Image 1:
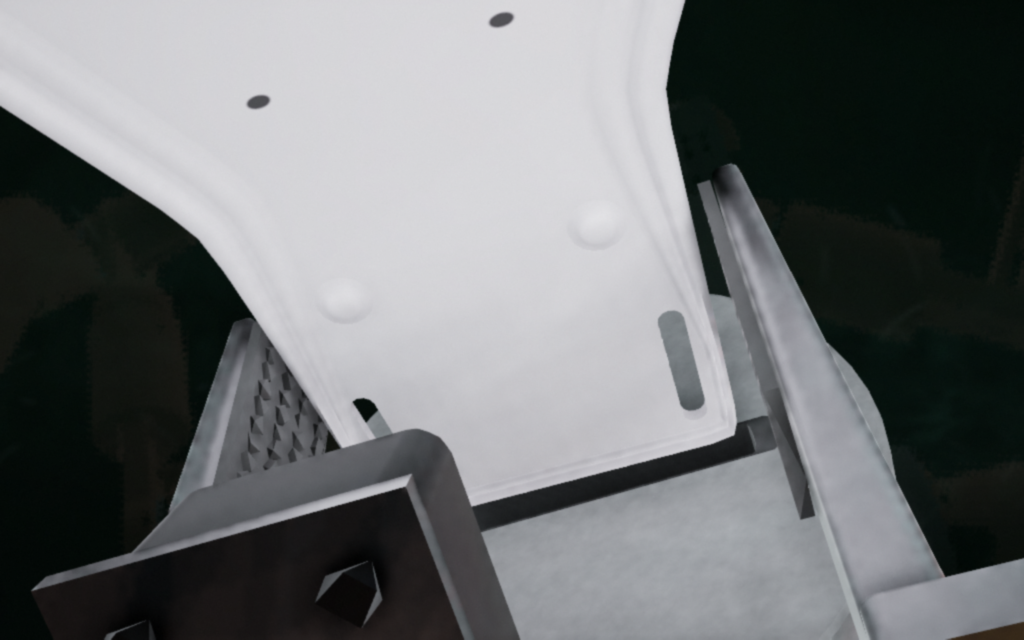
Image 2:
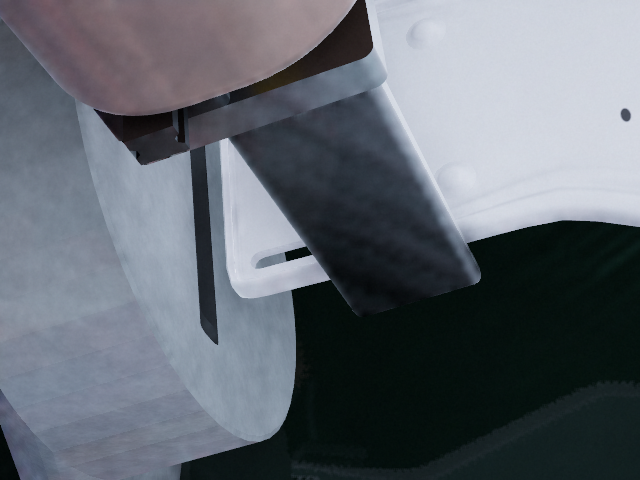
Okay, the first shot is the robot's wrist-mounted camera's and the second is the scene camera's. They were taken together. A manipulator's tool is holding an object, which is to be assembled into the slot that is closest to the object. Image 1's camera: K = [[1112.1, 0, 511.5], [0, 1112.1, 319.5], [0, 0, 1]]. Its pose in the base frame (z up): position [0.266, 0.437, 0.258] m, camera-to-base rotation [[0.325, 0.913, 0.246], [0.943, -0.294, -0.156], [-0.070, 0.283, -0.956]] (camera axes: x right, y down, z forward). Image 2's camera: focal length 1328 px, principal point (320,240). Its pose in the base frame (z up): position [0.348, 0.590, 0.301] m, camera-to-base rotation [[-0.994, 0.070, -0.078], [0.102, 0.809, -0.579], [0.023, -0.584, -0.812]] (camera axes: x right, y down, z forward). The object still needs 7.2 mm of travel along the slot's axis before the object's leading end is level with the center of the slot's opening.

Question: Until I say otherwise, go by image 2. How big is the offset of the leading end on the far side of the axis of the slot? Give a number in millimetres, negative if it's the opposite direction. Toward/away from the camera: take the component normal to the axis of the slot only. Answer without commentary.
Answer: -2
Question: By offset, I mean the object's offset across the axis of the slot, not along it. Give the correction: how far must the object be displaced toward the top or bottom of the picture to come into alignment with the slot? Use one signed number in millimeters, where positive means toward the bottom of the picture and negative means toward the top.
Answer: +2 mm
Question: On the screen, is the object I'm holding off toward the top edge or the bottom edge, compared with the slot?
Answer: top
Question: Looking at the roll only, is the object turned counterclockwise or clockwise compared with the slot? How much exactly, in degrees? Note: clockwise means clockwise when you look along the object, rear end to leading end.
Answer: 1° clockwise
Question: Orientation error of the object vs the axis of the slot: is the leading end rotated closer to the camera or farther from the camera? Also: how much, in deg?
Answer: 0°
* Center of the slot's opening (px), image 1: (571,488)
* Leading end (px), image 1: (561,472)
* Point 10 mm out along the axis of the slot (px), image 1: (555,452)
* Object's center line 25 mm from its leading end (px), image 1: (518,375)
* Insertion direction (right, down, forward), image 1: [0.33, 0.74, 0.59]
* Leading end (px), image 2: (225,173)
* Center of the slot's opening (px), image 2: (200,189)
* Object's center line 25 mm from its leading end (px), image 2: (330,140)
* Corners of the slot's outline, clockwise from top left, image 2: (185,62), (199,83), (216,330), (200,312)
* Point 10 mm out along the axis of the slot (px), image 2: (241,175)
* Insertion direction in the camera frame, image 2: [-0.93, 0.29, 0.23]
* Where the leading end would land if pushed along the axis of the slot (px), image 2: (195,183)
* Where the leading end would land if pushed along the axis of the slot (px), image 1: (573,497)
